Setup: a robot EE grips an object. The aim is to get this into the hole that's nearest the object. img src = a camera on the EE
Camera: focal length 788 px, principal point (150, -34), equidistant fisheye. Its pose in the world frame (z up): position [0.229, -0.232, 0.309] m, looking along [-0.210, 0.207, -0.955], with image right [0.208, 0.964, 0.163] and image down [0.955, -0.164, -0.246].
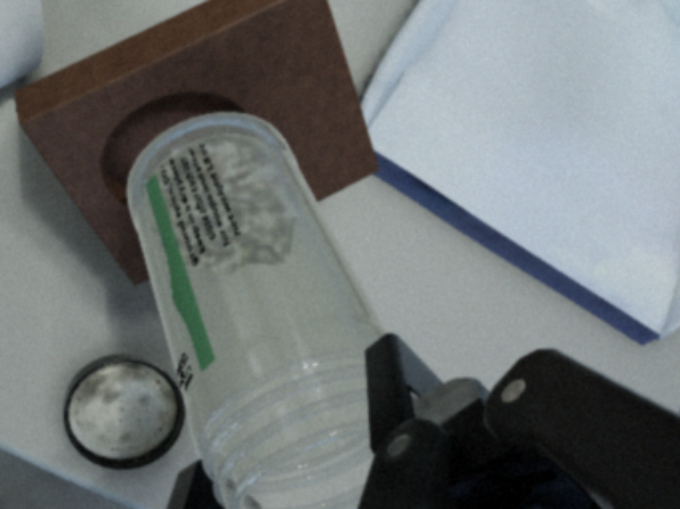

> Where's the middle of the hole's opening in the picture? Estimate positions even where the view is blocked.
(179, 156)

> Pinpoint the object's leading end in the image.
(209, 177)

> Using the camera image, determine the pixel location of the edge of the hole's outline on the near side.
(155, 99)

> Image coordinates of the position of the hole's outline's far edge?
(199, 206)

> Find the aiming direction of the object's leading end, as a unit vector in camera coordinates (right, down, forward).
[-0.19, -0.42, 0.89]

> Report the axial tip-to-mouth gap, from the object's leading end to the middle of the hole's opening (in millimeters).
21.3 mm

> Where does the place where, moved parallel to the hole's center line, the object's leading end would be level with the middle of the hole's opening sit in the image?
(190, 132)

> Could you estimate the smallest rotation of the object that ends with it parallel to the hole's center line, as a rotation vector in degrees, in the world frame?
[-1, 2, 1]

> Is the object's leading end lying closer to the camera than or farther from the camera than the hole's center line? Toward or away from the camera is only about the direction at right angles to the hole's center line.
Closer

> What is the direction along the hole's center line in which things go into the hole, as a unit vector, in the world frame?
[-0.65, 0.05, -0.76]

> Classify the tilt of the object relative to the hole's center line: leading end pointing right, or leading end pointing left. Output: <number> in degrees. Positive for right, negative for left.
+1

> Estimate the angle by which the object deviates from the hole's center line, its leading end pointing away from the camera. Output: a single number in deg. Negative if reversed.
+2

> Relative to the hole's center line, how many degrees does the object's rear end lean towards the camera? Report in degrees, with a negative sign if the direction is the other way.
+2

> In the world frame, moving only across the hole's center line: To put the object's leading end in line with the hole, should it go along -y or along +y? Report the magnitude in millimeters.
-y, 3.7 mm

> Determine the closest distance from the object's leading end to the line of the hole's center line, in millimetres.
9.8 mm
